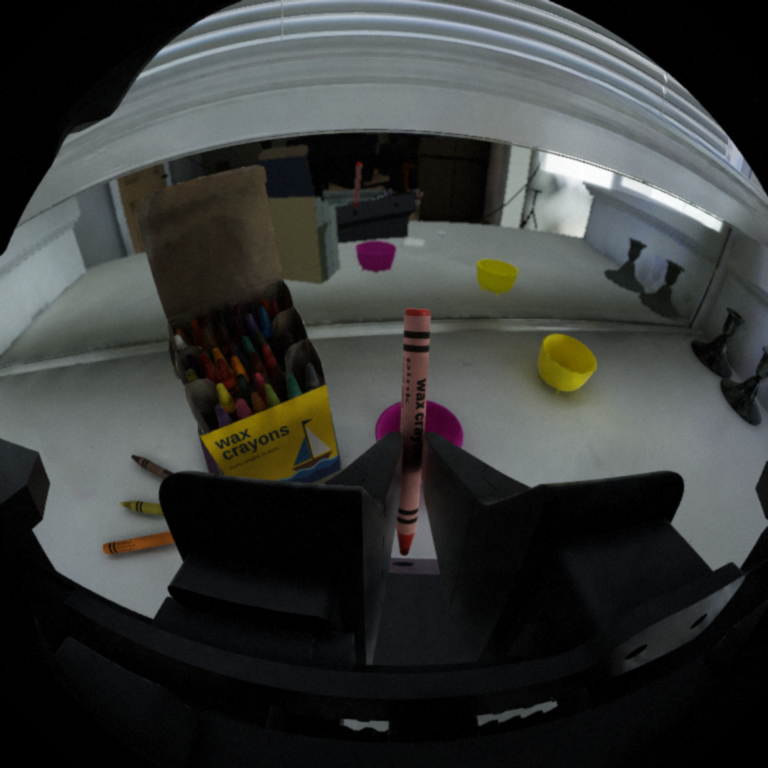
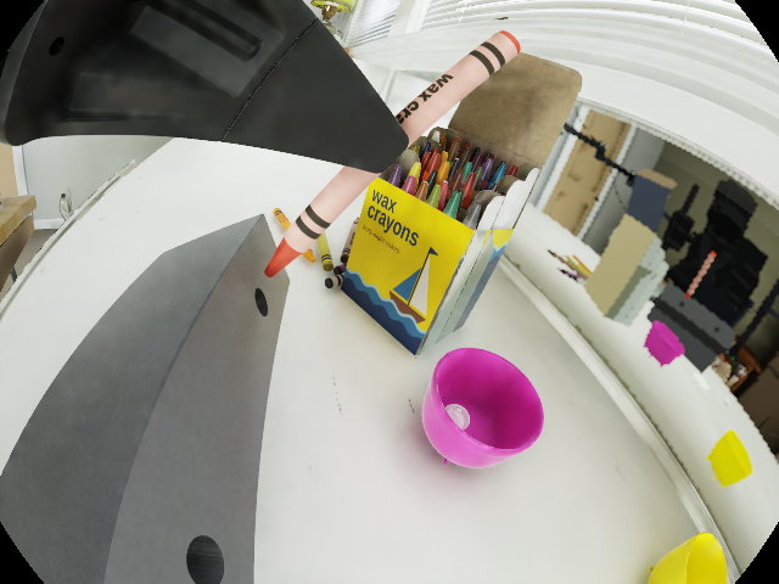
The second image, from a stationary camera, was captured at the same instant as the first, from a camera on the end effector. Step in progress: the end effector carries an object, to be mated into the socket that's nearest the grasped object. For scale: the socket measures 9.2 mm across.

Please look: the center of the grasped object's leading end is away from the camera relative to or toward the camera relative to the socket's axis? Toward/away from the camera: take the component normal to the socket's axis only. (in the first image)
Toward

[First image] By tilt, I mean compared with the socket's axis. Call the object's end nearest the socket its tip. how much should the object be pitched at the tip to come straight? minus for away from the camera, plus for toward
+33°

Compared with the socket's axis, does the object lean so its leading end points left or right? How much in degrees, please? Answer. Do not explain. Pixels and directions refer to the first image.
1° left
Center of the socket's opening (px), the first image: (403, 564)
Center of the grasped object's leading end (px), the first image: (404, 553)
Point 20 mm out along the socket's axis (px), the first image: (404, 518)
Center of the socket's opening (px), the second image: (261, 302)
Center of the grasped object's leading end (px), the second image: (268, 274)
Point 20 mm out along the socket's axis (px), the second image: (322, 284)
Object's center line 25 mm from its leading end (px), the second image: (323, 211)
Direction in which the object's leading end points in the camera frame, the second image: [-0.71, 0.63, 0.31]
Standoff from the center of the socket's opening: 6.2 mm
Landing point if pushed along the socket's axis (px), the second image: (249, 280)
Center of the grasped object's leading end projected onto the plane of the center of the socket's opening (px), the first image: (403, 568)
